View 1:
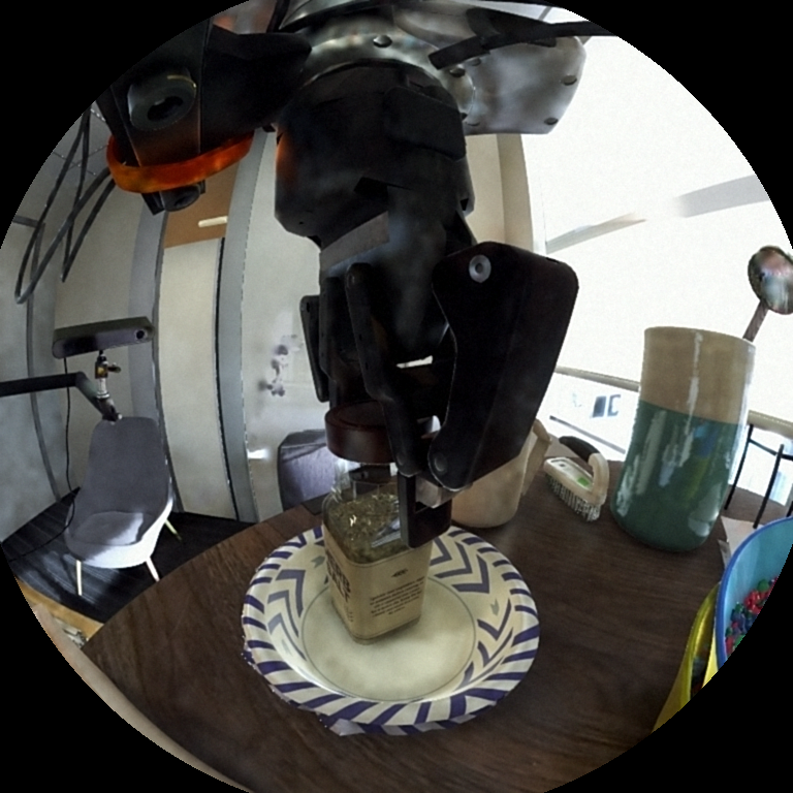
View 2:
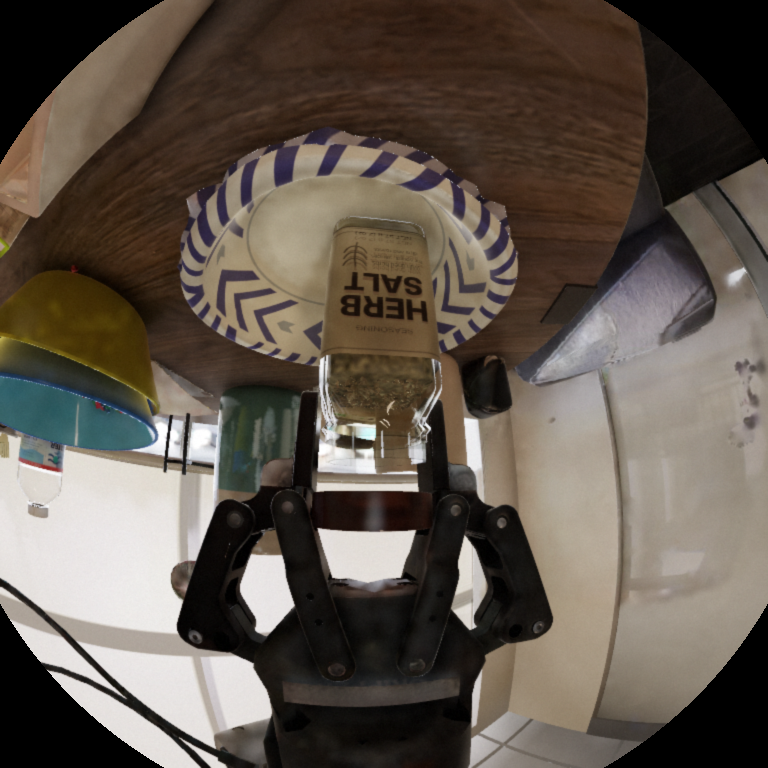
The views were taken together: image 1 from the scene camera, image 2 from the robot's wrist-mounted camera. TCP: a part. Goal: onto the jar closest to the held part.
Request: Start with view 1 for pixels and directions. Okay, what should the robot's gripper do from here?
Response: Tilt the part's rear end 3.0° right and 3.2° away from the camera, pivoting on its leading end. Move the part 0.18 cm away from the camera. Then slide it straight on.
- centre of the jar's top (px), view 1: (377, 464)
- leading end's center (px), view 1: (379, 440)
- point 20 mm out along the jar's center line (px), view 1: (378, 420)
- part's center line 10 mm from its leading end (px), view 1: (378, 417)
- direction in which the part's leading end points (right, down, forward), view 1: [0.01, 0.97, 0.25]
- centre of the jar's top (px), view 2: (376, 462)
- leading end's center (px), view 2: (372, 494)
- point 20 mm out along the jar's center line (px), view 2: (377, 516)
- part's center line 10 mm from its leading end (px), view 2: (372, 522)
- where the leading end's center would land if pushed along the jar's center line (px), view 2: (371, 462)
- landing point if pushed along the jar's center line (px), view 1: (379, 466)
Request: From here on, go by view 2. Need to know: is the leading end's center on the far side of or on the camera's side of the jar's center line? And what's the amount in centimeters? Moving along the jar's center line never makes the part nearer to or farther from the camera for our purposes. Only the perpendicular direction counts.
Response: camera's side, 0.07 cm
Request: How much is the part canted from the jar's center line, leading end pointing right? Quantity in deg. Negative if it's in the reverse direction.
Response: 0.8
